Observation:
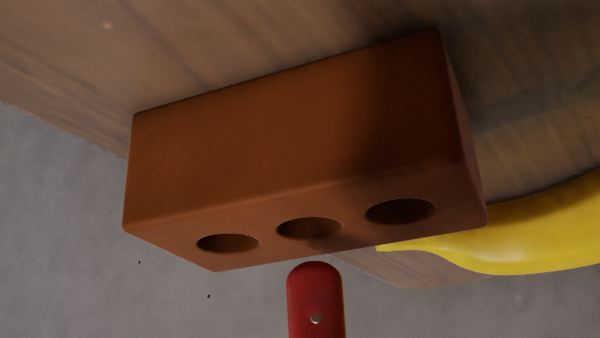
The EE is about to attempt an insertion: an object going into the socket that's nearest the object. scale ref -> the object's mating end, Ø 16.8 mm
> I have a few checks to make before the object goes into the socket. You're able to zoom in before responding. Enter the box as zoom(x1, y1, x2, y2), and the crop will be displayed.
zoom(200, 148, 390, 338)
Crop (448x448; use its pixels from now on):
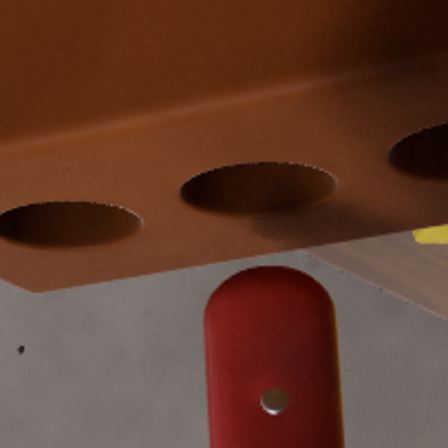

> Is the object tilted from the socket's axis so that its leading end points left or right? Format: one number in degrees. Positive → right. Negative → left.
+1

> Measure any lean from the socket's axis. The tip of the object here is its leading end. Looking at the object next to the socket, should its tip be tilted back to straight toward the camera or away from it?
Its tip should be tilted back toward the camera.

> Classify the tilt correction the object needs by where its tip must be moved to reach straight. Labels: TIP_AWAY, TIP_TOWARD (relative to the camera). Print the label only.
TIP_TOWARD

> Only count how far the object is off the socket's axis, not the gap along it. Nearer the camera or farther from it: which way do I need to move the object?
Nearer the camera.
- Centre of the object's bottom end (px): (267, 274)
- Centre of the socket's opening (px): (258, 190)
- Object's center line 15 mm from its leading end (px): (273, 390)
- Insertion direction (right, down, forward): [-0.06, -0.90, 0.44]
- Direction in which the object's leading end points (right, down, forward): [-0.04, -0.85, 0.53]
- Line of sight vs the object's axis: 68°

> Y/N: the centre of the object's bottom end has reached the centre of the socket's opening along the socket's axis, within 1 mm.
No
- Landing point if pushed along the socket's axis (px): (262, 202)
